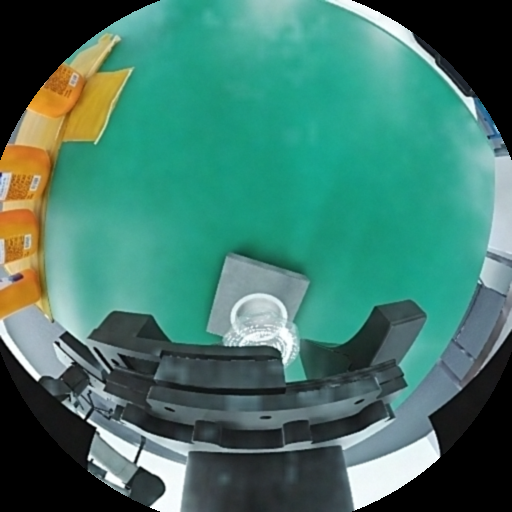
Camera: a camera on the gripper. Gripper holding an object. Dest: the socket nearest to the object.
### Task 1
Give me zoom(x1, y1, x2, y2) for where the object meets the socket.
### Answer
zoom(200, 270, 300, 370)
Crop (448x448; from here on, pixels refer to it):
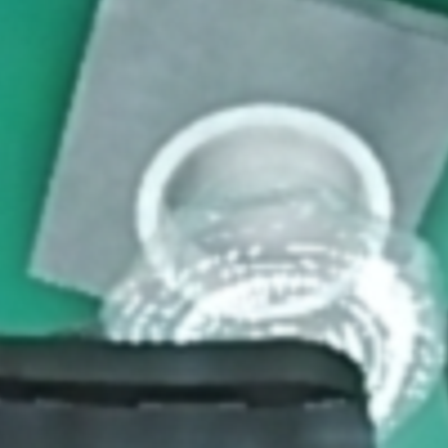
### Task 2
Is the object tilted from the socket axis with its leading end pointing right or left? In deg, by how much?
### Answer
0 degrees
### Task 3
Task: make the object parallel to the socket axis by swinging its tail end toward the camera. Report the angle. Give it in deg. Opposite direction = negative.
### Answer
0
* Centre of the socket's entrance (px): [264, 220]
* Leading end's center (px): [271, 242]
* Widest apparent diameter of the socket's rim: 214 px
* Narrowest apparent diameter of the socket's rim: 179 px
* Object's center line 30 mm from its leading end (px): [277, 325]
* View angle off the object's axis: 33 degrees
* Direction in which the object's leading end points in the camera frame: [-0.02, -0.21, 0.98]
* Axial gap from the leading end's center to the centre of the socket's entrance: 6 mm
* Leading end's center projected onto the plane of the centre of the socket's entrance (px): [270, 228]
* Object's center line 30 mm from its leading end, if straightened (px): [277, 325]
